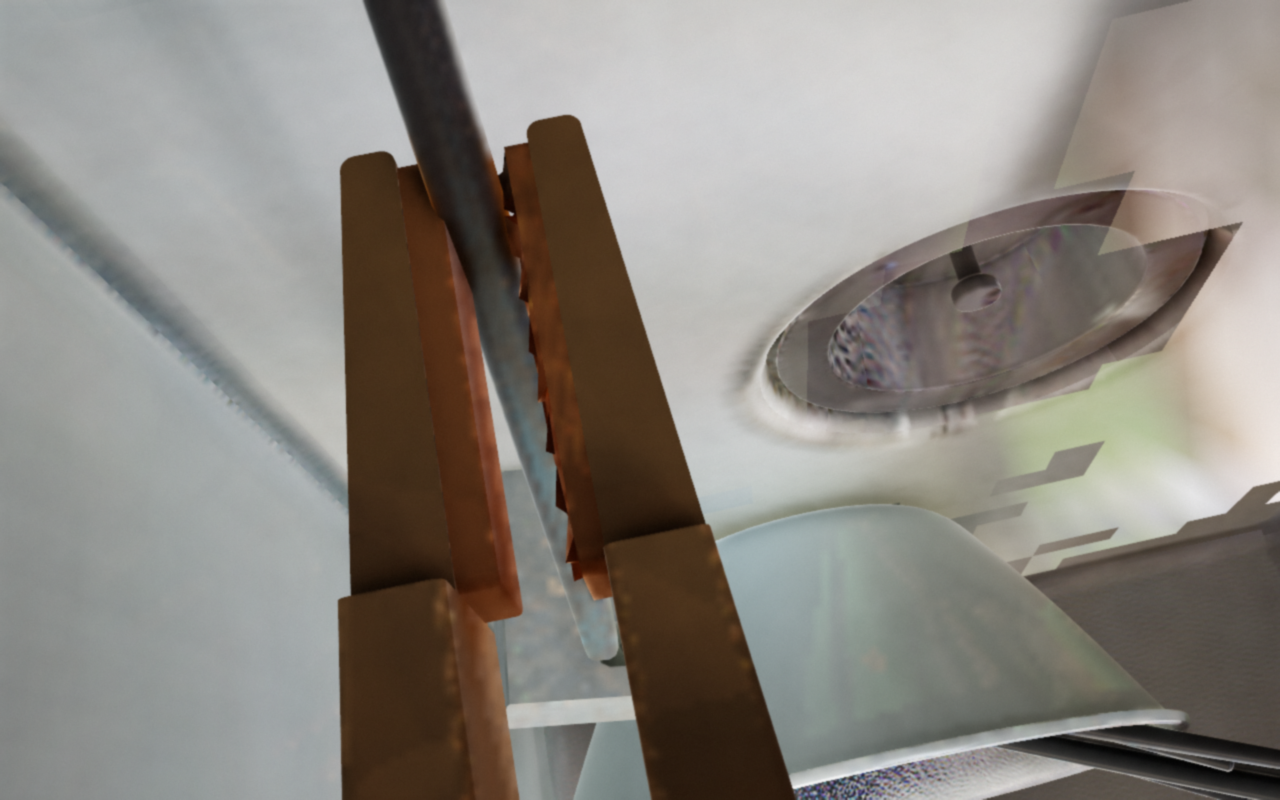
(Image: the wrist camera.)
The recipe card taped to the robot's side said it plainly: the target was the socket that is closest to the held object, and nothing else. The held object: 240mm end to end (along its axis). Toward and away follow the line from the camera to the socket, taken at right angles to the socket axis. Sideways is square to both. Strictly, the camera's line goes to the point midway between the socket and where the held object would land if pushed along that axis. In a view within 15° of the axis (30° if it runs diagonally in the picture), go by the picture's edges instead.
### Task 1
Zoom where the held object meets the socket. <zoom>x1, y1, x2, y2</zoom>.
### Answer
<zoom>530, 600, 690, 760</zoom>
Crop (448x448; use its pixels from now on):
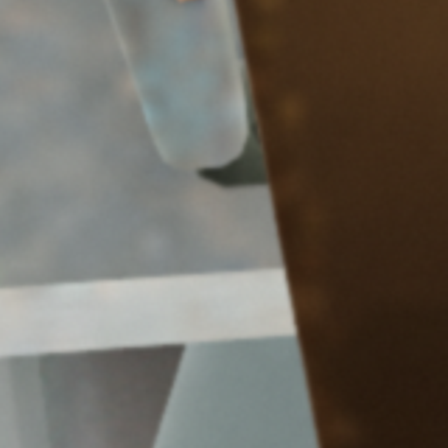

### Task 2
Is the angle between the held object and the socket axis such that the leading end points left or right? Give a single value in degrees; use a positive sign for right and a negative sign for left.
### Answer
7.8

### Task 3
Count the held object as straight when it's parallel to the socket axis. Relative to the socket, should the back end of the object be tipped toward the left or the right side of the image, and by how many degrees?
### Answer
Toward the right side, 7.8 degrees

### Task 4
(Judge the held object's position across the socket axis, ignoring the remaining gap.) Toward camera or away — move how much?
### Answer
8.7 mm away from the camera.

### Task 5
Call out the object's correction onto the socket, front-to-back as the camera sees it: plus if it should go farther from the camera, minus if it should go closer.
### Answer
+8.7 mm

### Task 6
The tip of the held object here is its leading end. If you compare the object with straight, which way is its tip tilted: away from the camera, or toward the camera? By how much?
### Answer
Away from the camera, 9.8 degrees

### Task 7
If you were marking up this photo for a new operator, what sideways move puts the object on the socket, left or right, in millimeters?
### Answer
Right, 3.2 mm

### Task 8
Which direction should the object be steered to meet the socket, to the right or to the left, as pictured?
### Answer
It should be steered to the right.

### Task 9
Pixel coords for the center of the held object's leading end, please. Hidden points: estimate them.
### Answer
(200,119)

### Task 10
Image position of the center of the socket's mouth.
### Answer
(243,122)

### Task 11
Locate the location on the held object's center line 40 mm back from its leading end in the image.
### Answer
(166,8)

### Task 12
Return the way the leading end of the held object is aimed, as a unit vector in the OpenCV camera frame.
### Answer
[0.03, 0.37, 0.93]

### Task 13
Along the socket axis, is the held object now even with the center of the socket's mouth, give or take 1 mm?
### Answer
no

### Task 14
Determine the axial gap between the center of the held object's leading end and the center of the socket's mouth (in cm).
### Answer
2.22 cm

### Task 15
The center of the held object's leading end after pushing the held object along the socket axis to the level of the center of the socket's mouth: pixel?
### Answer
(162,190)

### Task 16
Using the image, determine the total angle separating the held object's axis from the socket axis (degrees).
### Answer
12.4 degrees

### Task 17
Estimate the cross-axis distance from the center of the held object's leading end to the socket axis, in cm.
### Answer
0.92 cm
